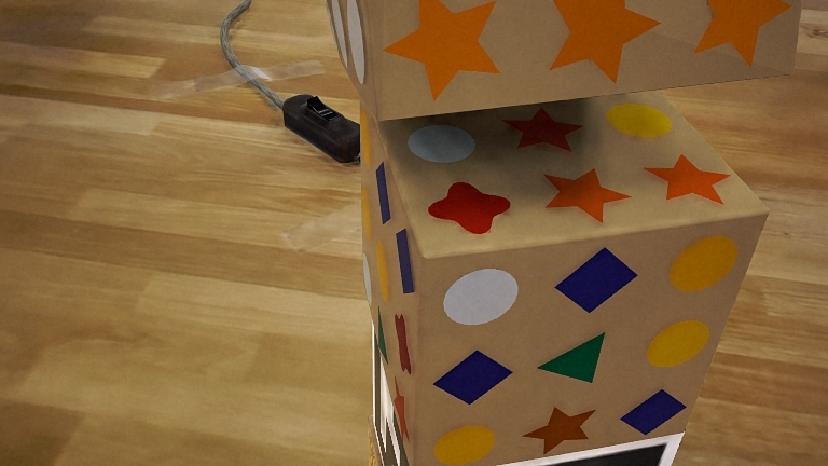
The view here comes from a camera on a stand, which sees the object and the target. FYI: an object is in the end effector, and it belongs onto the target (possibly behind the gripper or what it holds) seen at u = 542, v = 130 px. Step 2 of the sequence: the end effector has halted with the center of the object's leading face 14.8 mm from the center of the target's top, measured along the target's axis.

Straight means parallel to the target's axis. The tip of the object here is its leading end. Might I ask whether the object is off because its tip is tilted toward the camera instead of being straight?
Yes

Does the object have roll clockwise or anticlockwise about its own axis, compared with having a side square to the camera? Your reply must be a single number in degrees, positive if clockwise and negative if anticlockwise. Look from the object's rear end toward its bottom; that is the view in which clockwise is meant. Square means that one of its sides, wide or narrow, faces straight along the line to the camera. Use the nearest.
-19

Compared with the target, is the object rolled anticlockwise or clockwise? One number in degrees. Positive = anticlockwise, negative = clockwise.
-1

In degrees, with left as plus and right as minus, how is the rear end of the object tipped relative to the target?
+9°

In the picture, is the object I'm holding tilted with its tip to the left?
No

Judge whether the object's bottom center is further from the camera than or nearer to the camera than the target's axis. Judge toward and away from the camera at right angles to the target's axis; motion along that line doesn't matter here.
Nearer

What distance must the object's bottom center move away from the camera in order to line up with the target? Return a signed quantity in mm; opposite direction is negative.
6.1

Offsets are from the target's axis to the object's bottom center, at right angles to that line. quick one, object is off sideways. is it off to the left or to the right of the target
to the left
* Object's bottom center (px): (528, 67)
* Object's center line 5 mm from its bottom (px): (527, 35)
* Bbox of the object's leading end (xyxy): [333, 31, 804, 125]
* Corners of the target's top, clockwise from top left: (356, 67), (623, 45), (777, 208), (422, 254)
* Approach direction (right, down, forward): [-0.03, 0.77, 0.64]
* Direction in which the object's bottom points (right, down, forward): [0.07, 0.93, 0.36]
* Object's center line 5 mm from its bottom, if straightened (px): (531, 38)
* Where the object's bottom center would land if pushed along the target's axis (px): (517, 145)
